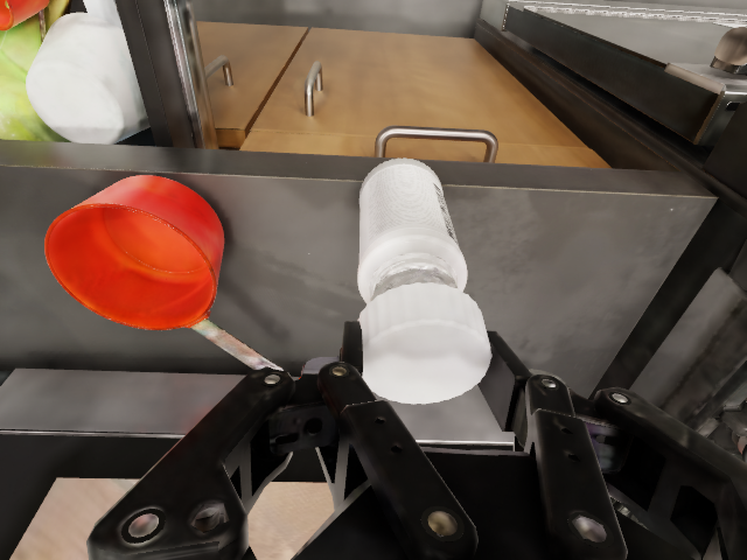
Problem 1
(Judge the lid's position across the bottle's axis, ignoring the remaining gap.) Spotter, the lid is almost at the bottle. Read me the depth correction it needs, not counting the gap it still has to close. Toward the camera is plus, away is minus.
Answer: -5.1 mm
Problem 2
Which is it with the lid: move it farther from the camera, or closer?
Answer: Move it farther from the camera, 5.1 mm.
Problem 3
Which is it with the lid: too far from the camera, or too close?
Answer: Too close to the camera, 5.1 mm.
